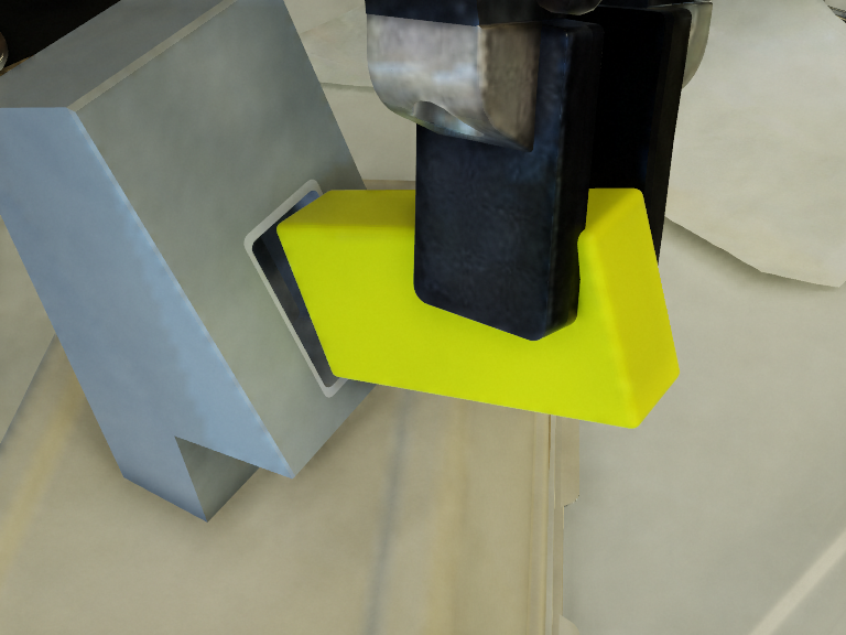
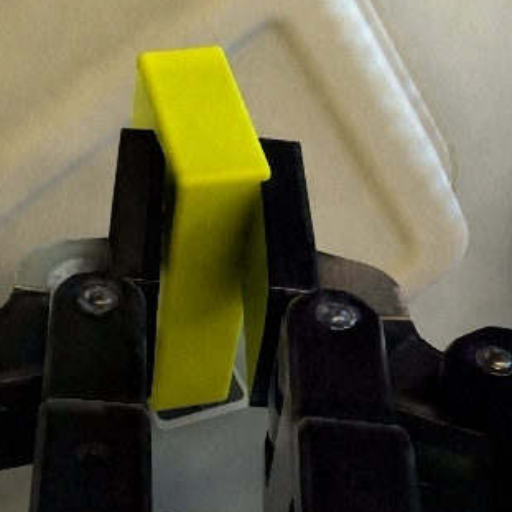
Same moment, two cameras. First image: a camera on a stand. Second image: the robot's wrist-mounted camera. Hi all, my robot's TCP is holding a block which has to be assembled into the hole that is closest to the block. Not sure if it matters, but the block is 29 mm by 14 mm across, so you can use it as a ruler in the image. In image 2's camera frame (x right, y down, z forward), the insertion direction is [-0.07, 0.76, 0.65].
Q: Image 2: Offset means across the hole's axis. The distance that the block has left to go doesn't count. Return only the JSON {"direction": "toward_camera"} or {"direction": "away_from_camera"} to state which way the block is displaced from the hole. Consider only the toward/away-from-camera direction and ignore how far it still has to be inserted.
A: {"direction": "toward_camera"}
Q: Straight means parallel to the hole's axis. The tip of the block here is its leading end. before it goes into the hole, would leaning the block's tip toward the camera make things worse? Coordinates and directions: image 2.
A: no
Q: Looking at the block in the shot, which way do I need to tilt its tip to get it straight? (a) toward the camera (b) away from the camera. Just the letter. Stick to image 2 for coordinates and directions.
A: a
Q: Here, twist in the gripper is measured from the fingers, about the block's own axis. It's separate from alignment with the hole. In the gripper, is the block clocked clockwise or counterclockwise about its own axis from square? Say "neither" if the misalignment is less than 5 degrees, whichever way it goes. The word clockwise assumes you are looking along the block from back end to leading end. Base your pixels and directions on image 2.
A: Counterclockwise
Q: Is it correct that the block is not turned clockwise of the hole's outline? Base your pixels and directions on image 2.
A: No
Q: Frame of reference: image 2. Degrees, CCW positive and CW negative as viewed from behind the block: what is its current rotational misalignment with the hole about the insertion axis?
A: -8.6°
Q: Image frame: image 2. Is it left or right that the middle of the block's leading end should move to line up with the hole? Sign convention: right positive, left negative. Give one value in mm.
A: 0.0
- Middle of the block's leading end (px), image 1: (330, 284)
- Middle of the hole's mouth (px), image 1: (321, 291)
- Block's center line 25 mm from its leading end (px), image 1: (443, 294)
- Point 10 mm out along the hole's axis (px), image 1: (363, 298)
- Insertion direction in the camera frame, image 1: [-0.75, -0.14, 0.65]
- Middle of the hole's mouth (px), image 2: (170, 343)
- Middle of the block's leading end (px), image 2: (170, 341)
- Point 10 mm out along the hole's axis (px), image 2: (175, 307)
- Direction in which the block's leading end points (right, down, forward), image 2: [-0.07, 0.72, 0.69]
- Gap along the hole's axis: 2.3 mm
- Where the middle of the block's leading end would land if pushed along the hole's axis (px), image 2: (169, 349)
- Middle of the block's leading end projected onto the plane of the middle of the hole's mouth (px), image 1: (321, 282)
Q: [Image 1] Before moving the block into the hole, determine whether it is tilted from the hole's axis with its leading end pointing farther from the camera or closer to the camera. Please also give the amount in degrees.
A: 1.2 degrees farther
